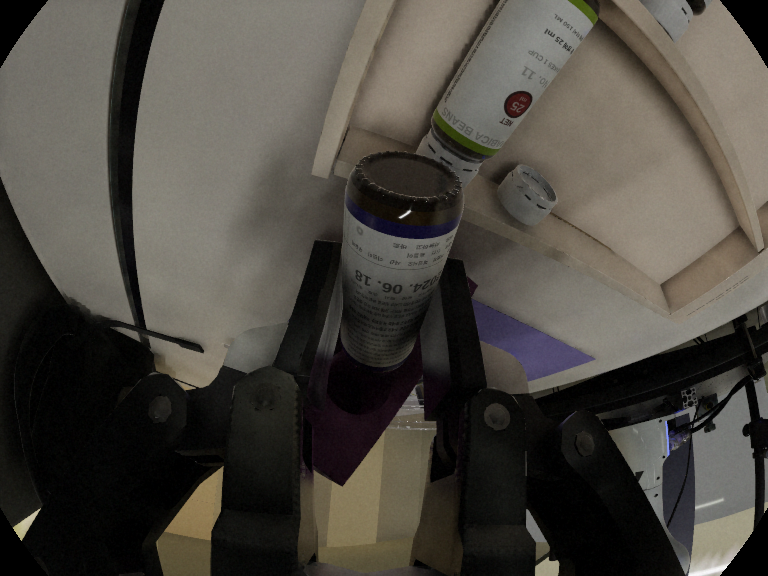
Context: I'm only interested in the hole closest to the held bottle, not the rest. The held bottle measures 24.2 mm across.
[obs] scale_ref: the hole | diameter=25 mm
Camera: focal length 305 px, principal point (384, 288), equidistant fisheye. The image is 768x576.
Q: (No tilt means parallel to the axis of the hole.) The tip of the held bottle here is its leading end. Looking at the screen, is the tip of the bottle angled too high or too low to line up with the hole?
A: Too low
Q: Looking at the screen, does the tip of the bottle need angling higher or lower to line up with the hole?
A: Higher
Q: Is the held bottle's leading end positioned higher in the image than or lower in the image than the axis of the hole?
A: higher
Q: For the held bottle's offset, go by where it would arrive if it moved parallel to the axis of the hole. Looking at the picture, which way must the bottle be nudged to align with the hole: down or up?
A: Down
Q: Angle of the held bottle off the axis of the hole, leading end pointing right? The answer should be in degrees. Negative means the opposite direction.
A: 13
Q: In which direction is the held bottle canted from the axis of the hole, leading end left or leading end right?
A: right
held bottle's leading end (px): (374, 354)
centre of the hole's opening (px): (358, 380)
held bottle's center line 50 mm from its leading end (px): (394, 248)
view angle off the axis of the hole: 20°
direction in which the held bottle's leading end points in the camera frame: [-0.12, 0.66, 0.75]
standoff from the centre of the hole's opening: 0.5 cm
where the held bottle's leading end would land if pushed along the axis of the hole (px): (370, 357)
